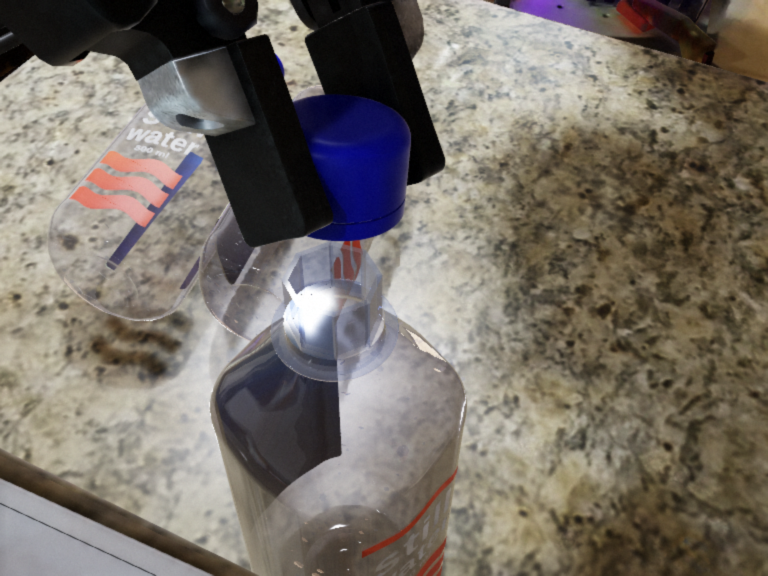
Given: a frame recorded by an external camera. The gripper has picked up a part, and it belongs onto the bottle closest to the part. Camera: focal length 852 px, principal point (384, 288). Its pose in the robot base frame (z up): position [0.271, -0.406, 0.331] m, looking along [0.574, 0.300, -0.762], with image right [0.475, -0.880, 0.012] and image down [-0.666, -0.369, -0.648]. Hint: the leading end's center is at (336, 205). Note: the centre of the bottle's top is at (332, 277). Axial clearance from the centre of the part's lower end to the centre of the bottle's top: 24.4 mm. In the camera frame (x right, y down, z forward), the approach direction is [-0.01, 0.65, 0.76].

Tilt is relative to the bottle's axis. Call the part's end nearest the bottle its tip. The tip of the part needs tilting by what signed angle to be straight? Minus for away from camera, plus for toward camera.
-14°
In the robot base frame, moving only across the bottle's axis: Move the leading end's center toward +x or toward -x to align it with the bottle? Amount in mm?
-x, 0.3 mm
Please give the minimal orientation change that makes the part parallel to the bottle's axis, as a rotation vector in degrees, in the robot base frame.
[4, -14, 0]
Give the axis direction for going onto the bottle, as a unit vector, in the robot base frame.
[0.00, 0.00, -1.00]
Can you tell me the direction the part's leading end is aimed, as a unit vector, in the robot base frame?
[-0.24, -0.07, -0.97]
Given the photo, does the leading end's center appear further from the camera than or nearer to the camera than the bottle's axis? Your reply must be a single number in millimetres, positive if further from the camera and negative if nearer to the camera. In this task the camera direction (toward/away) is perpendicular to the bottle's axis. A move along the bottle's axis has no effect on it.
-0.9
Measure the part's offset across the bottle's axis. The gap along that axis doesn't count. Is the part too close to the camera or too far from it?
Too close
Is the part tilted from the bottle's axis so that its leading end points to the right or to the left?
left
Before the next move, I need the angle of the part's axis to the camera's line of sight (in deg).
60°
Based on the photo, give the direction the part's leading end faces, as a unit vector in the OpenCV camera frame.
[-0.07, 0.81, 0.58]
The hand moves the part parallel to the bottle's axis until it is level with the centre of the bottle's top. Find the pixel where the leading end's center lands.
(339, 279)
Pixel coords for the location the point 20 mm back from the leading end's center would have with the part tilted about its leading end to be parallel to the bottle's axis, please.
(333, 132)
